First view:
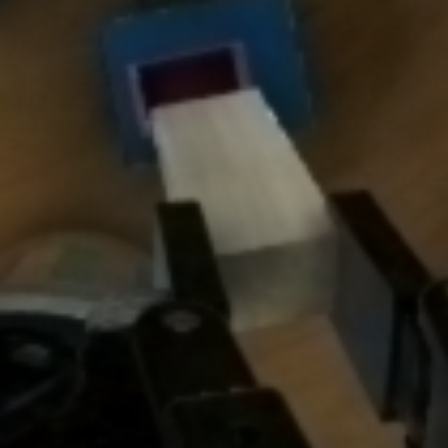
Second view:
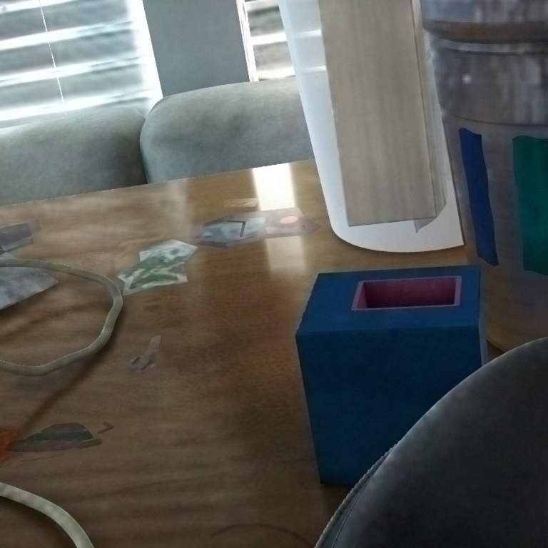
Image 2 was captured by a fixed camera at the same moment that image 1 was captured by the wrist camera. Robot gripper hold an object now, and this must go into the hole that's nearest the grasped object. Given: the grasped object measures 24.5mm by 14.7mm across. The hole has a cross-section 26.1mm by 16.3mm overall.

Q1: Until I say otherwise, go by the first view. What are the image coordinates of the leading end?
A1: (208, 128)

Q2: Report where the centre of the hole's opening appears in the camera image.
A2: (191, 89)

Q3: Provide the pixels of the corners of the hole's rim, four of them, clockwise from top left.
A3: (132, 67), (237, 44), (250, 110), (146, 133)

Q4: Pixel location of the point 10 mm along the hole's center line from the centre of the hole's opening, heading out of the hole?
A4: (193, 92)

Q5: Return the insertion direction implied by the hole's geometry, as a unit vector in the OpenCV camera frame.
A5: [0.06, 0.02, 1.00]

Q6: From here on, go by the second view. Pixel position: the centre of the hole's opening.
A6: (407, 292)

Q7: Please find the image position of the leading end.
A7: (396, 218)

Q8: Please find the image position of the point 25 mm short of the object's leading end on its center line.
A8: (384, 126)

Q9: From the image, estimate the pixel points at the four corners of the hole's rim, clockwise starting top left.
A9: (363, 281), (456, 277), (454, 304), (356, 308)

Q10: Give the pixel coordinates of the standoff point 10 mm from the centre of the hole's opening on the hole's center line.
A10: (403, 259)

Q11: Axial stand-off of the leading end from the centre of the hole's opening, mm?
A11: 19.0 mm

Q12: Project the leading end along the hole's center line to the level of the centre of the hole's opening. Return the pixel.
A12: (403, 280)

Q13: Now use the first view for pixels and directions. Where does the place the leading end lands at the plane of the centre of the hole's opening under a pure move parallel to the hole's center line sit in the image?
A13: (205, 119)

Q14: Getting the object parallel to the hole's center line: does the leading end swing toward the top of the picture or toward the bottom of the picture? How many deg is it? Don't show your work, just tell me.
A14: 13° down

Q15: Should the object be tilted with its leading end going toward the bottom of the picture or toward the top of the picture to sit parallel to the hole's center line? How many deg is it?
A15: 13° down

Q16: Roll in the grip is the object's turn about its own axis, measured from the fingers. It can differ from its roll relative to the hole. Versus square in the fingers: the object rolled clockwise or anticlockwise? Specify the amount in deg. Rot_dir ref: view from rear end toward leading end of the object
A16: 8° anticlockwise

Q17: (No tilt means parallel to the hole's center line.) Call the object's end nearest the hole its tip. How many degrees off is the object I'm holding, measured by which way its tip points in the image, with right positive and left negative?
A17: -5°

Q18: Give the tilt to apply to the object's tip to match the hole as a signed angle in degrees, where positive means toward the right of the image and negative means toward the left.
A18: +5°

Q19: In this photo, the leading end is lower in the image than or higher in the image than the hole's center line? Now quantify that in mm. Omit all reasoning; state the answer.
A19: 7.2 mm lower

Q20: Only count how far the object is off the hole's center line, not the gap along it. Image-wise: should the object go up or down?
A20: Up

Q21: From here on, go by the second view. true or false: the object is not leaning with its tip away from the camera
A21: true
